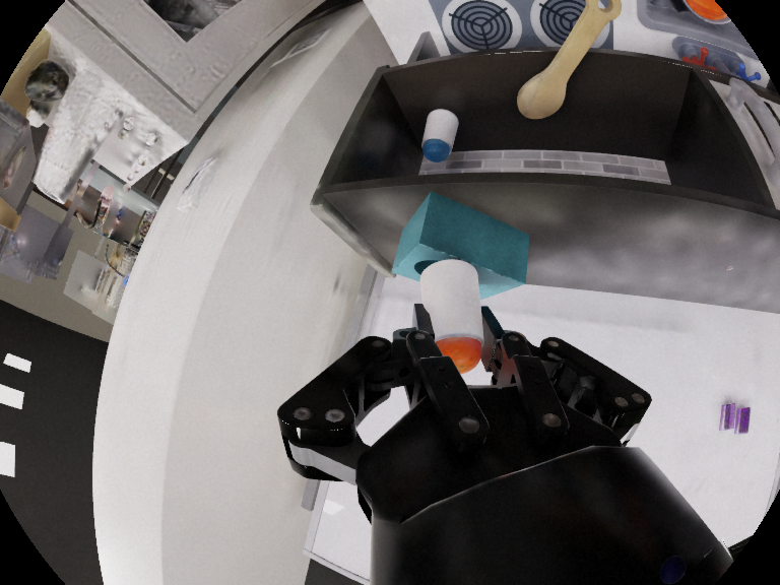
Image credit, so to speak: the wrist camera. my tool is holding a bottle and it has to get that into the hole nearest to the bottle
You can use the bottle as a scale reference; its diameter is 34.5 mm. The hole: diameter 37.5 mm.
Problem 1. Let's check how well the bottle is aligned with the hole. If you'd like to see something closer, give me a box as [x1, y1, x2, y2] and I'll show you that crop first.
[360, 210, 570, 420]
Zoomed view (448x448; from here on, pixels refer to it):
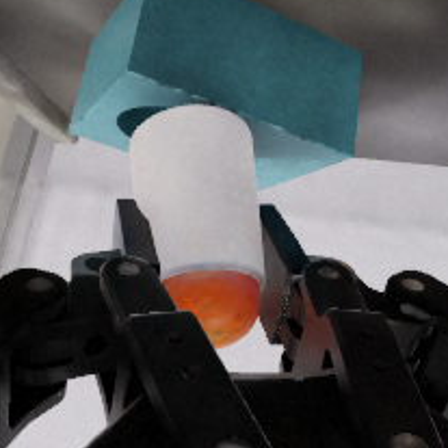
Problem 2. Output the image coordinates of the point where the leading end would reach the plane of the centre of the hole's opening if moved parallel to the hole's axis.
(194, 122)
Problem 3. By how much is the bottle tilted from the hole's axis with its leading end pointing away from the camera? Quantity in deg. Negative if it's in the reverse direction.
+17
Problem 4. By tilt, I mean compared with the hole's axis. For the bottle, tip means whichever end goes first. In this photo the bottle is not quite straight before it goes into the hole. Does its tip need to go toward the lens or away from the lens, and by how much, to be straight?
Toward the lens, 17°
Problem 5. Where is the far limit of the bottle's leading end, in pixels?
(186, 175)
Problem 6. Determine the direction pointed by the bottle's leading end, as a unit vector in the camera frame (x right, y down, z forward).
[0.03, -0.84, 0.55]
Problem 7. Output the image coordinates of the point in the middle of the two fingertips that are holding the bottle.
(189, 234)
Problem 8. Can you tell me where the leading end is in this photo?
(190, 141)
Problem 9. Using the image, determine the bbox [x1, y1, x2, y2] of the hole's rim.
[116, 106, 238, 157]
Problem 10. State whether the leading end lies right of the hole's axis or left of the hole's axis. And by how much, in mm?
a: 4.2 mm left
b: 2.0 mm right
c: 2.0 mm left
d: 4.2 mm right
d
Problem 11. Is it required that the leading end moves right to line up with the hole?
no
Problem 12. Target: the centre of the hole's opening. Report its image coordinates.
(177, 133)
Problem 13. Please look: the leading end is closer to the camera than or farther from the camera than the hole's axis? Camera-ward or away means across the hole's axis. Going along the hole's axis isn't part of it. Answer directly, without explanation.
closer
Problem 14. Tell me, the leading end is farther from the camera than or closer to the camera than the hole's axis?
closer
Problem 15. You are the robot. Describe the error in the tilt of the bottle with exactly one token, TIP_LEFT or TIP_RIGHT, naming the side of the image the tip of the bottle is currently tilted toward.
TIP_LEFT
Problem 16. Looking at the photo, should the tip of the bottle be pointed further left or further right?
It should be pointed further right.
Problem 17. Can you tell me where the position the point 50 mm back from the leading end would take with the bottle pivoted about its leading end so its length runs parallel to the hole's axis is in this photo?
(153, 317)
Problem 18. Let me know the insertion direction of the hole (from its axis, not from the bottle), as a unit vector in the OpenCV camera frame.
[0.24, -0.93, 0.26]
